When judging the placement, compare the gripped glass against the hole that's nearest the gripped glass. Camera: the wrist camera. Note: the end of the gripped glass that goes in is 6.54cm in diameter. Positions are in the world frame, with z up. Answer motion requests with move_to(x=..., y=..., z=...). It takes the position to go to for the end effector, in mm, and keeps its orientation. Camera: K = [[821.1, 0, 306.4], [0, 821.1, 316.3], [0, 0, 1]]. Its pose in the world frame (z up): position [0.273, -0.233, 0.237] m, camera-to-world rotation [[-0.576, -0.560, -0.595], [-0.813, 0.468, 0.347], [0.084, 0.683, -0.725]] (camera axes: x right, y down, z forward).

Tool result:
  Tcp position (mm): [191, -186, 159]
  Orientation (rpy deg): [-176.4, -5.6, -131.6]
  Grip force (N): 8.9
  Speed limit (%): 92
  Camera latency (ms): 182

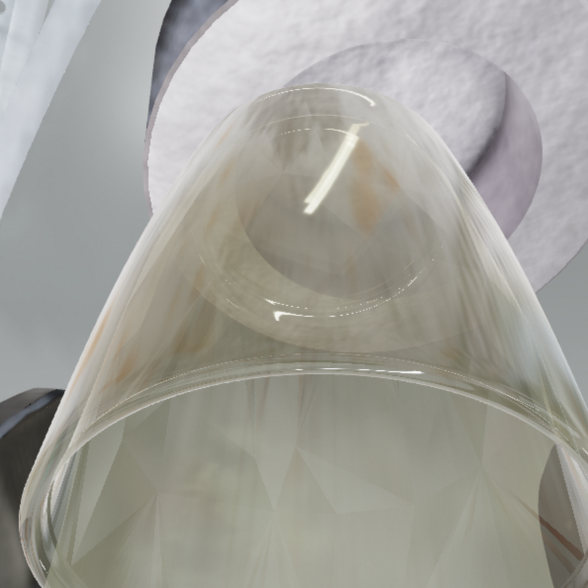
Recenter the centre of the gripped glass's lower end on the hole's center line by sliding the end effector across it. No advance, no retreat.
move_to(x=171, y=-194, z=159)
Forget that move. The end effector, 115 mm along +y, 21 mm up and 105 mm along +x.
move_to(x=296, y=-71, z=180)
